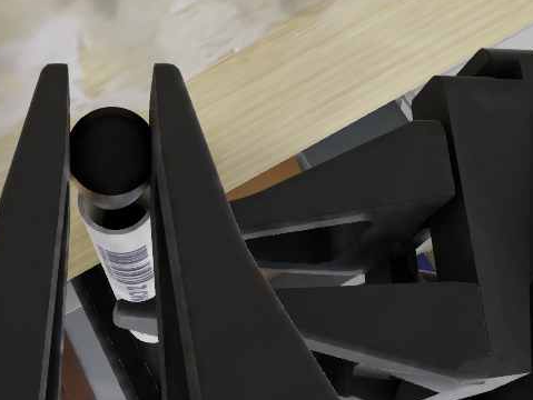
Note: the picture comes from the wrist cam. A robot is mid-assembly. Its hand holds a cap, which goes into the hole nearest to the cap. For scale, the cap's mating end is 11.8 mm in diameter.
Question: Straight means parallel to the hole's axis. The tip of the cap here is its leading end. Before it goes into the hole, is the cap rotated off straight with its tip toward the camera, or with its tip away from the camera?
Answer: It's rotated with its tip away from the camera.
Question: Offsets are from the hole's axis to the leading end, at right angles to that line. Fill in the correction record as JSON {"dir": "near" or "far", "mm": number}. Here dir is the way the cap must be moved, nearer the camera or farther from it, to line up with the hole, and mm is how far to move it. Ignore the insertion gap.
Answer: {"dir": "near", "mm": 1.5}
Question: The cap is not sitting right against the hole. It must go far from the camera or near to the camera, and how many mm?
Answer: Near to the camera, by 1.5 mm.
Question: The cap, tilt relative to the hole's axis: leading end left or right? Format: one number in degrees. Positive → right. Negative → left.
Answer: -2
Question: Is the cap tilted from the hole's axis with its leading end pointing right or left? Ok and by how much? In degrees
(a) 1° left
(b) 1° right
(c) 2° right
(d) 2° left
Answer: d
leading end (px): (112, 175)
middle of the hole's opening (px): (117, 196)
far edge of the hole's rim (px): (108, 166)
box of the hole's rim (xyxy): [83, 164, 151, 229]
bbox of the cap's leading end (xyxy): [77, 141, 146, 210]
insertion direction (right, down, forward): [0.00, 0.43, 0.90]
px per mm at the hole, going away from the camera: 5.3
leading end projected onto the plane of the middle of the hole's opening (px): (115, 188)
